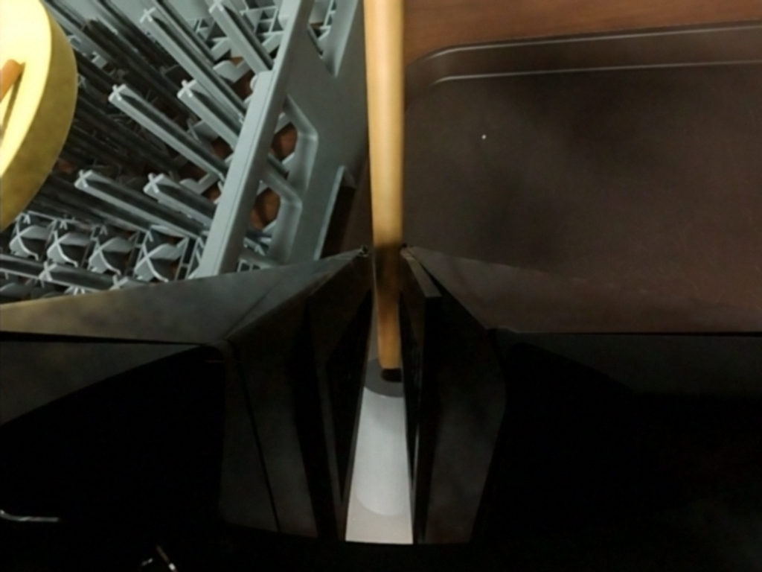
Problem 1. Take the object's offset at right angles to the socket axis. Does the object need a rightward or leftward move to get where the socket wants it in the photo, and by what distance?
Rightward, 1.9 mm
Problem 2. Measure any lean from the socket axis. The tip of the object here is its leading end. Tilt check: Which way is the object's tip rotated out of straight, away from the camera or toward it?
The tip is rotated 15° away from the camera.
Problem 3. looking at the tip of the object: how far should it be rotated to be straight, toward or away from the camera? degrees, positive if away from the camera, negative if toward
-15°
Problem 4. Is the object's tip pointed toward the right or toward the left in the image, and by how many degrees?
Toward the right, 3°
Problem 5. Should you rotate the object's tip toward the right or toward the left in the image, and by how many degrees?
Toward the left, 3°
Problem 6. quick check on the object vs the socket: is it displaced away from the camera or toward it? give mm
toward the camera, 9.0 mm
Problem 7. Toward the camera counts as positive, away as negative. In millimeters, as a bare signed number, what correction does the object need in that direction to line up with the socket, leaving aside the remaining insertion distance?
-9.0
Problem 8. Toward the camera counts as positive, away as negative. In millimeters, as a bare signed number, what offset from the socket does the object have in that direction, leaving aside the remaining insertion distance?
9.0
